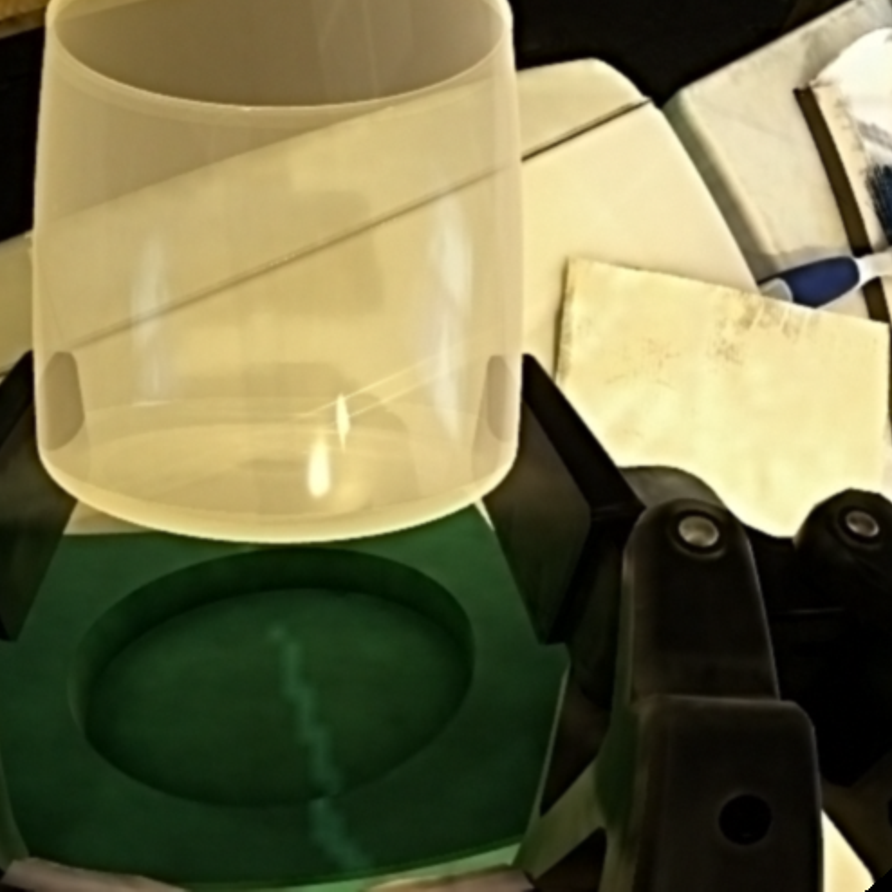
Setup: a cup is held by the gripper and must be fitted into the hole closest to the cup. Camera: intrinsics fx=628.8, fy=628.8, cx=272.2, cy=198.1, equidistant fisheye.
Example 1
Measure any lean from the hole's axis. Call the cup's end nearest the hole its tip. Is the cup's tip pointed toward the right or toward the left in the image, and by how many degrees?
Toward the left, 8°
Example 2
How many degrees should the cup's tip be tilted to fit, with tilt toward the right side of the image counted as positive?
8°
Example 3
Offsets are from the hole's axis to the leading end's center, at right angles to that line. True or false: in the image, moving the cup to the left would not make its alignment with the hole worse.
True
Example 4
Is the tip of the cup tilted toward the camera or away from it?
toward
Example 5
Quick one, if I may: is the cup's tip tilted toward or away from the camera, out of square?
Toward
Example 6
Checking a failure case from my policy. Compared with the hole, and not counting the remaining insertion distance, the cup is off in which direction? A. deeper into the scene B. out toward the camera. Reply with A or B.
B
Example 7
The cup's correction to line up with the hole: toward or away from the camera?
Away
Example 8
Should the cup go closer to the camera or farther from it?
Farther
